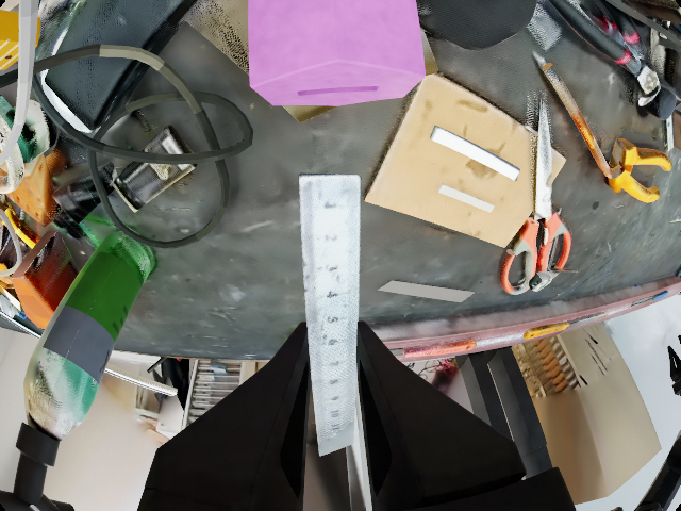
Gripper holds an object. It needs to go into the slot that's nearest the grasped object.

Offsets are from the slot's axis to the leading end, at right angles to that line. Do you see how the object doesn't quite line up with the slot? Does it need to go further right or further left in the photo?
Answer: It needs to go further right.
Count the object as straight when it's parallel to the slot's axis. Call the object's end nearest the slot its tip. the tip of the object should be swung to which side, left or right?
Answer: left
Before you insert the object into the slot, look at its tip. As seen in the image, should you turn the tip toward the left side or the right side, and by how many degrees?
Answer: The left side, 4 degrees
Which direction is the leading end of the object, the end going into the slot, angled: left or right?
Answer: right
